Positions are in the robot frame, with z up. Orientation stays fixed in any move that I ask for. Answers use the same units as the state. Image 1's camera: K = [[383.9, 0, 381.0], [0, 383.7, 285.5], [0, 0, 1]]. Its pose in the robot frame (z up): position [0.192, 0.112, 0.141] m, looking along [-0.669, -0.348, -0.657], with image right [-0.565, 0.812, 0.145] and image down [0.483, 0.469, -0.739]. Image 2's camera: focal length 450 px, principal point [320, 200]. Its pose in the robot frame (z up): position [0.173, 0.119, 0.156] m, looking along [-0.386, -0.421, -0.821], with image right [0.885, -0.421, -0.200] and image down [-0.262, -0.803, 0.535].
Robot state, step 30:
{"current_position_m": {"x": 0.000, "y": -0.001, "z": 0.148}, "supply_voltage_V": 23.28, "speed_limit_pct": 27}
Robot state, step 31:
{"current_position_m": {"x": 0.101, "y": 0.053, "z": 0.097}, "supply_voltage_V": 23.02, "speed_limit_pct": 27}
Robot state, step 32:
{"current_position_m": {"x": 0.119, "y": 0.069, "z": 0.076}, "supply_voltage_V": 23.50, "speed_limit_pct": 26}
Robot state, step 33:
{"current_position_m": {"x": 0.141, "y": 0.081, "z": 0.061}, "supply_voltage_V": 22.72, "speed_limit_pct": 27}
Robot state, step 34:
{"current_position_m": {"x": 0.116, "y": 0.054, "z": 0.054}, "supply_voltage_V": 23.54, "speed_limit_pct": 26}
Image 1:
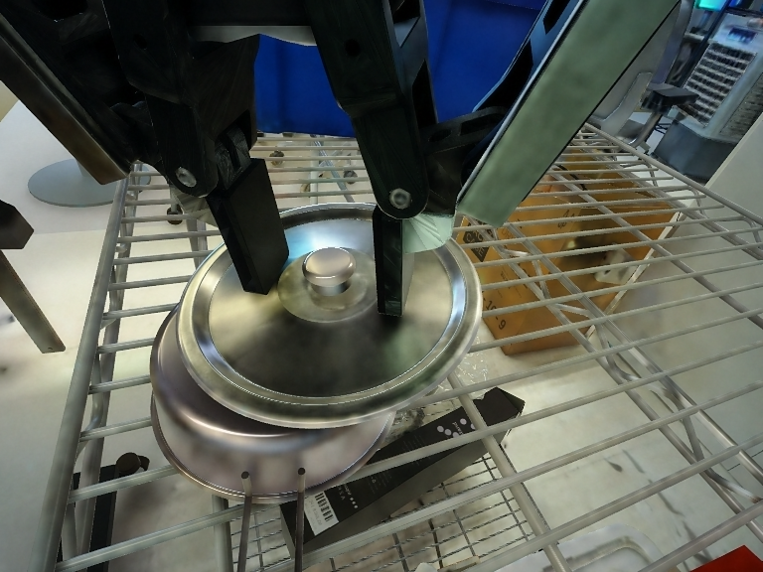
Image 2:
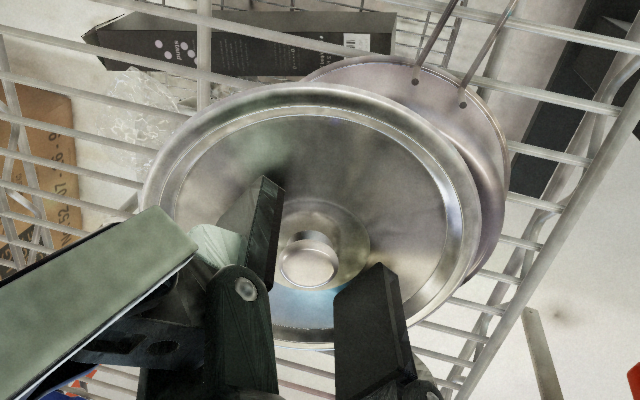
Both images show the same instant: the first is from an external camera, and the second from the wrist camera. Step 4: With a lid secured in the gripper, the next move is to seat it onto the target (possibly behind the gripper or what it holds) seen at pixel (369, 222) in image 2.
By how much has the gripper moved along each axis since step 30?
{"x": 0.116, "y": 0.055, "z": -0.094}
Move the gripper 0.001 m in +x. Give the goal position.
{"x": 0.117, "y": 0.054, "z": 0.054}
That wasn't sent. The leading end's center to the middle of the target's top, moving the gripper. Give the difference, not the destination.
{"x": 0.011, "y": -0.013, "z": -0.021}
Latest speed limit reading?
26%
